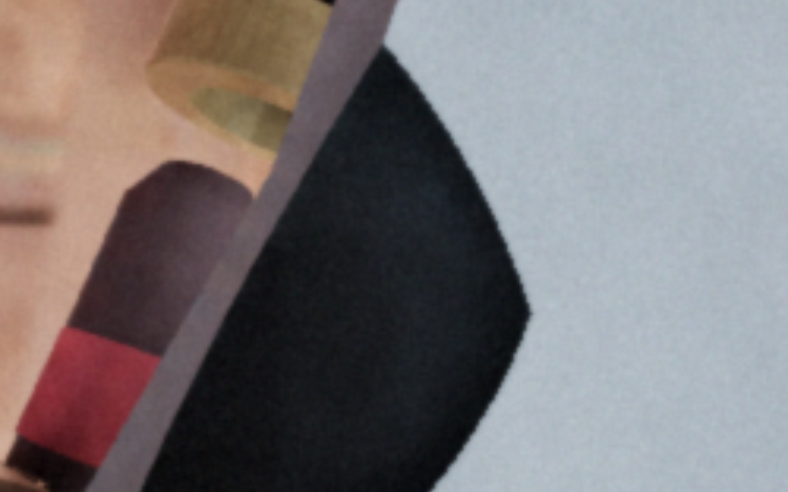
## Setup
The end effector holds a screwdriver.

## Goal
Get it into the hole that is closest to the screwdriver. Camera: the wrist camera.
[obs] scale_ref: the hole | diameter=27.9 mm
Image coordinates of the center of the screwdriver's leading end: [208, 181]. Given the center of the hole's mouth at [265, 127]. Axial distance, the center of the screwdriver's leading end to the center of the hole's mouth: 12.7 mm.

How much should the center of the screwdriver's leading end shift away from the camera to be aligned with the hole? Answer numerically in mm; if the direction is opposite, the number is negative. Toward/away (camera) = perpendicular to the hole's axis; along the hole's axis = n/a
1.9

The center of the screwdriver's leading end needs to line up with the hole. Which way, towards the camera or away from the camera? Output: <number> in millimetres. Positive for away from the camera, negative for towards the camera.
1.9

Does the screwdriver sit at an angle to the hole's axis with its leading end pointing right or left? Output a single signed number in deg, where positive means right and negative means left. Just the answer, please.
-2

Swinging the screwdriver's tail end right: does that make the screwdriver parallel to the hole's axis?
no

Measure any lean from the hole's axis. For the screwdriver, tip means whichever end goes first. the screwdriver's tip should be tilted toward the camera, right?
yes

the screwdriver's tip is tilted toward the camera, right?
no
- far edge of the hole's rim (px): [256, 145]
